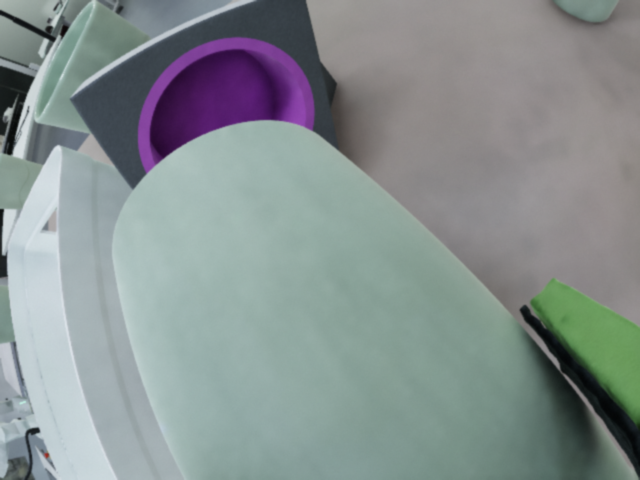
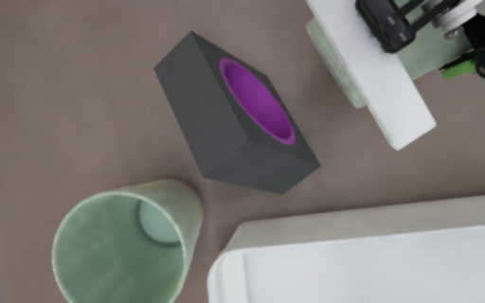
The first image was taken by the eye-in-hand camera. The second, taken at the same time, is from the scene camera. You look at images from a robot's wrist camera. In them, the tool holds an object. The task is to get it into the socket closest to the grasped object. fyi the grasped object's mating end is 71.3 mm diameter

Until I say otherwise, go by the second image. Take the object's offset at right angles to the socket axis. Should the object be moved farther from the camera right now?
Yes
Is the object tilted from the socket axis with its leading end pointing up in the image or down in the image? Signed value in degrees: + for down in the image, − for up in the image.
-8
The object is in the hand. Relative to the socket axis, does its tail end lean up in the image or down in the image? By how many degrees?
down, 8°
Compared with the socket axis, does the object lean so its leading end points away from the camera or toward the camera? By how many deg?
toward, 12°
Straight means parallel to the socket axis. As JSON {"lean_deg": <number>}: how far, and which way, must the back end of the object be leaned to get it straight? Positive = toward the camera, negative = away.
{"lean_deg": 12}
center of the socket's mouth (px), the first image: (233, 132)
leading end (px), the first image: (232, 225)
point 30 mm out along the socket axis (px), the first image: (260, 159)
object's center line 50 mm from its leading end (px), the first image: (339, 390)
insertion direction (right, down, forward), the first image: [-0.54, -0.59, 0.60]
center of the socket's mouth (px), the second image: (258, 100)
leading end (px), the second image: (330, 67)
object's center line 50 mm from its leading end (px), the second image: (396, 25)
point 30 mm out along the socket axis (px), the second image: (289, 74)
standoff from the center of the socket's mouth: 57 mm
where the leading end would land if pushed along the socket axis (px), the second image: (267, 119)
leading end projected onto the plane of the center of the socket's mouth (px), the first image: (189, 149)
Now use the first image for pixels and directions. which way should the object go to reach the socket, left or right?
right
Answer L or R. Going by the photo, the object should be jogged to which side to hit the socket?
R
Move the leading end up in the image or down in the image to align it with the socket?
up
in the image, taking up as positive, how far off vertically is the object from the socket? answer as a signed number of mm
-1 mm
